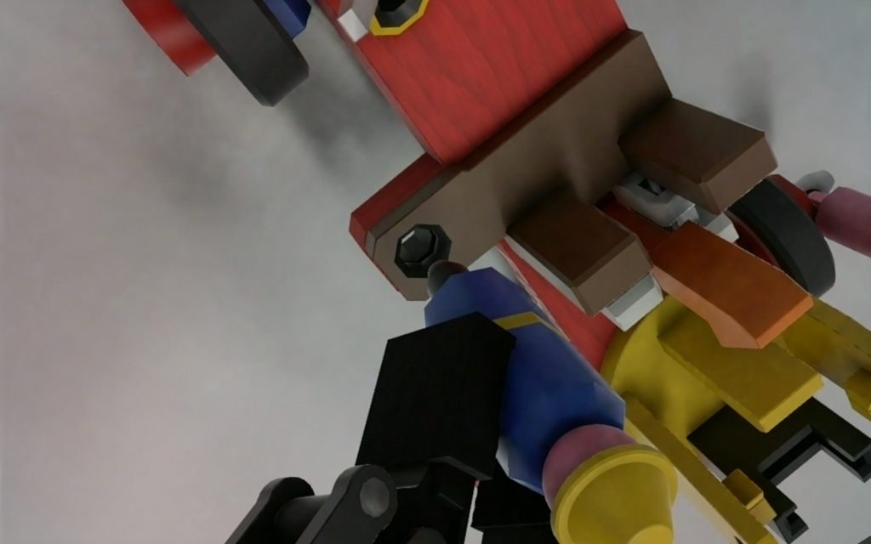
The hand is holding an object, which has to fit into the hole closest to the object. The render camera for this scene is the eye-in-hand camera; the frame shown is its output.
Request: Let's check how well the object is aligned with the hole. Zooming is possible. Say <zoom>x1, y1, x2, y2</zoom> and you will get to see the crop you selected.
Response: <zoom>300, 140, 540, 380</zoom>
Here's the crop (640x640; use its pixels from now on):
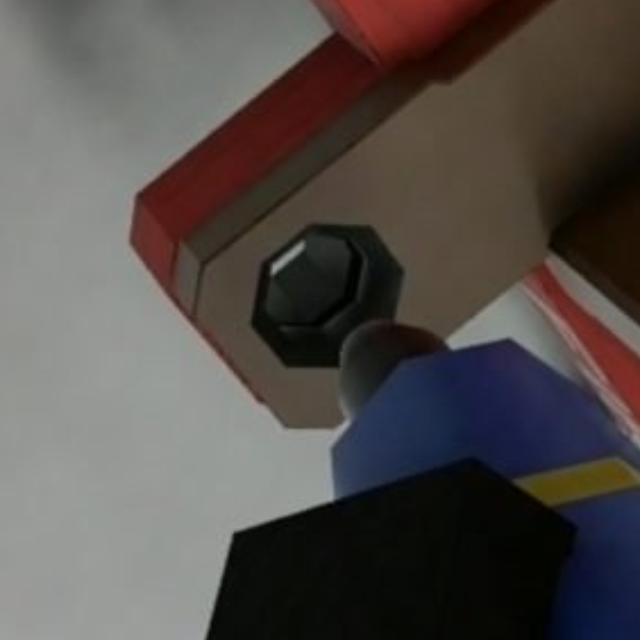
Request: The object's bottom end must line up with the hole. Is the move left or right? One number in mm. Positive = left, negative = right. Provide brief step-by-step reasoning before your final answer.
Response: Leading end at (373,349), hole at (327,297)
Gap along the axis ≈ 23.6 mm
Pushed straight in, it lands at (262,222)
Its miss has a component of 64.8 px left
Scale that way ≈ 12.7 px/mm
Offset = 64.8 / 12.7 = 5.1 mm
So: -5.1
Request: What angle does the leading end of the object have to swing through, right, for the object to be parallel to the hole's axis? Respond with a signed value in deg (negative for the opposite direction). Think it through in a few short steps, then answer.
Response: Leading end at (373,349)
30 mm back along its center line: (552,588)
If it were straight, that would be at (567,573)
The difference has a component of 14.3 px left
At about 17.24 px/mm, that's 14.3 / 17.24 = 0.8 mm
Its rear end leans asin(0.8 / 30) = 2° that way, so its leading end points right
So: -2
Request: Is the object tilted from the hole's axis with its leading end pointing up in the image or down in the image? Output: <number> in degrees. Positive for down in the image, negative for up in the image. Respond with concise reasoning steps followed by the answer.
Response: Leading end at (373,349)
30 mm back along its center line: (552,588)
If it were straight, that would be at (567,573)
The difference has a component of 12.7 px down in the image
At about 15.99 px/mm, that's 12.7 / 15.99 = 0.8 mm
Its rear end leans asin(0.8 / 30) = 2° that way, so its leading end points up in the image
So: -2
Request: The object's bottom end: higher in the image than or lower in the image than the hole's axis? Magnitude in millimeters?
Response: higher, 6.9 mm
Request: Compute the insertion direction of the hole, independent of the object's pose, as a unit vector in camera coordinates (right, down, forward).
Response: [-0.34, -0.40, 0.85]
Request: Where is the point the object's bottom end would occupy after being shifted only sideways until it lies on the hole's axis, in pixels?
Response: (443,430)
